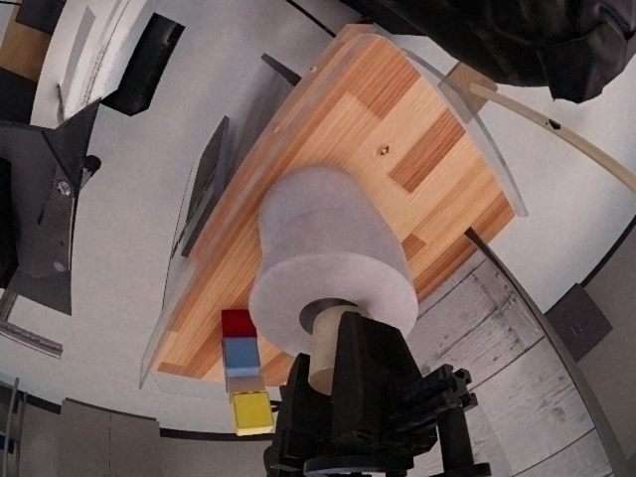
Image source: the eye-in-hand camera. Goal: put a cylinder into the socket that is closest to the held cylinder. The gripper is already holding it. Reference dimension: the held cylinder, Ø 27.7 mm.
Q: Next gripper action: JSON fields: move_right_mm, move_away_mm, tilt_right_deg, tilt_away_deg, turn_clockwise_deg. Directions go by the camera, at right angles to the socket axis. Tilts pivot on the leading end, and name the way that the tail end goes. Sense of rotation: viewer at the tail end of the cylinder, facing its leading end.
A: {"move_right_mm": -5.4, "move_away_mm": -2.0, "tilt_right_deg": -1, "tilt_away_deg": 0, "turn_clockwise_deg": 0}
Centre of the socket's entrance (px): (332, 321)
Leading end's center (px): (344, 325)
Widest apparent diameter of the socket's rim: 67 px
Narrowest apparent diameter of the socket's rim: 42 px
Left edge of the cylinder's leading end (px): (313, 324)
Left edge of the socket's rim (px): (299, 319)
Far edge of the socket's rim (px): (332, 340)
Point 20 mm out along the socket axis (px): (330, 358)
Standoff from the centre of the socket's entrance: 0.6 mm
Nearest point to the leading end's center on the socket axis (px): (332, 322)
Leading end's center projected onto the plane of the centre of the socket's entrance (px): (344, 324)
